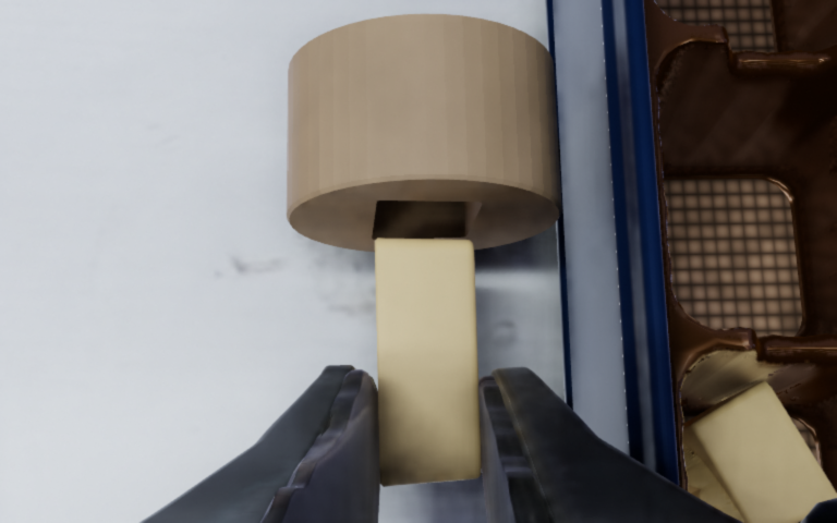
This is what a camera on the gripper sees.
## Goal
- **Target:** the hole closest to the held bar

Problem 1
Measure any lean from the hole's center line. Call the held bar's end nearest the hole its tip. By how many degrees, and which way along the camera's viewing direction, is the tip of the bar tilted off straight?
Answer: 7.2° toward the camera
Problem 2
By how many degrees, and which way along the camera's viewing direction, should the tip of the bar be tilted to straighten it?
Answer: 7.2° away from the camera
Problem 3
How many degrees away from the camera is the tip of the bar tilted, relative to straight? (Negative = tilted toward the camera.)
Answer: -7.2°
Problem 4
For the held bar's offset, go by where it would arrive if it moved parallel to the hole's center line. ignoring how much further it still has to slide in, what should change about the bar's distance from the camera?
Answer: make it closer
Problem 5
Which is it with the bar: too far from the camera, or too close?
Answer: Too far from the camera, 2 mm.
